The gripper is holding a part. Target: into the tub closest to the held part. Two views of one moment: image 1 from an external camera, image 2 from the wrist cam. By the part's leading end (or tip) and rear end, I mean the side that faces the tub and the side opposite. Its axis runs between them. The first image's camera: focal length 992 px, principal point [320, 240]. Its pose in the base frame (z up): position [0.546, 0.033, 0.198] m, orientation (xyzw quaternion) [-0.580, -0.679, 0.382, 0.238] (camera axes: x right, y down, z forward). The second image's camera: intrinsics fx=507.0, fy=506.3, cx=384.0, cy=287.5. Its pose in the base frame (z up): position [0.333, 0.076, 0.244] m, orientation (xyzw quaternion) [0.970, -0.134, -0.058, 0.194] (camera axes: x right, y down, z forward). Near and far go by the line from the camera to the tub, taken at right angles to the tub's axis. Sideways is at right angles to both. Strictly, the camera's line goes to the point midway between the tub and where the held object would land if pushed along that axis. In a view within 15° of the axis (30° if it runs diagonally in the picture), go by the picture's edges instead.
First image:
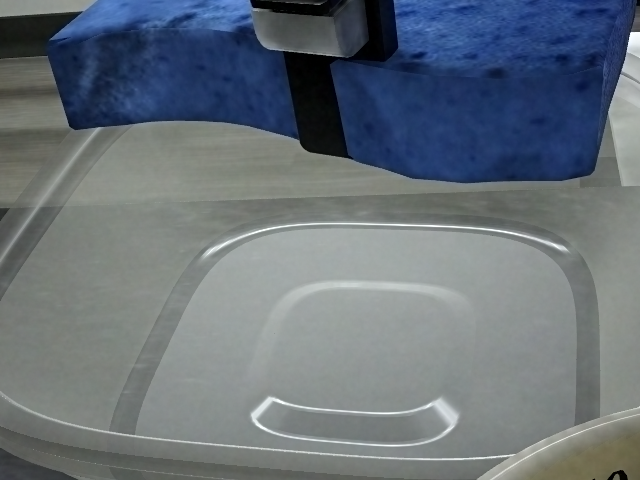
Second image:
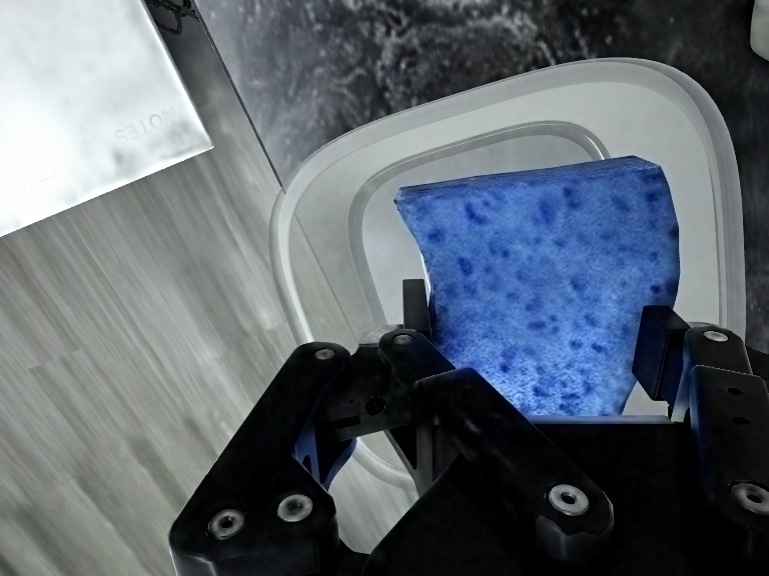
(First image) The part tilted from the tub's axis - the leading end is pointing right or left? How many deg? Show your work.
Leading end at [360, 75]
10 mm back along its center line: [356, 36]
If it were straight, that would be at [356, 36]
The difference has a component of 0.4 px left
At about 4.43 px/mm, that's 0.4 / 4.43 = 0.1 mm
Its rear end leans asin(0.1 / 10) = 1° that way, so its leading end points right
Answer: 1° right
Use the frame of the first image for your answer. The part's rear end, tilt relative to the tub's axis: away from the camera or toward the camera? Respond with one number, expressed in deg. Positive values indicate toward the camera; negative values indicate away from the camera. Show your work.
Leading end at [360, 75]
10 mm back along its center line: [356, 36]
If it were straight, that would be at [356, 36]
The difference has a component of 0.2 px away from the camera
At about 1.93 px/mm, that's 0.2 / 1.93 = 0.1 mm
Its rear end leans asin(0.1 / 10) = 1° that way, so its leading end points toward the camera
Answer: -1
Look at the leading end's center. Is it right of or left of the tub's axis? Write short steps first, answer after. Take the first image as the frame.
Leading end at [360, 75], tub at [342, 200]
Gap along the axis ≈ 34.8 mm
Pushed straight in, it lands at [373, 198]
Its miss has a component of 31.6 px right
Scale that way ≈ 3.95 px/mm
Offset = 31.6 / 3.95 = 8.0 mm
Answer: Right
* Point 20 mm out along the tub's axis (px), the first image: [333, 132]
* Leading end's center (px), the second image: [517, 339]
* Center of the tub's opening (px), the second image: [508, 314]
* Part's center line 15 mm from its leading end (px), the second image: [525, 363]
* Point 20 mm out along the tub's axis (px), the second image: [516, 337]
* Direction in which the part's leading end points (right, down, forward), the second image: [0.06, -0.40, 0.91]
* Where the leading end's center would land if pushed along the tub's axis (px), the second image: [501, 297]
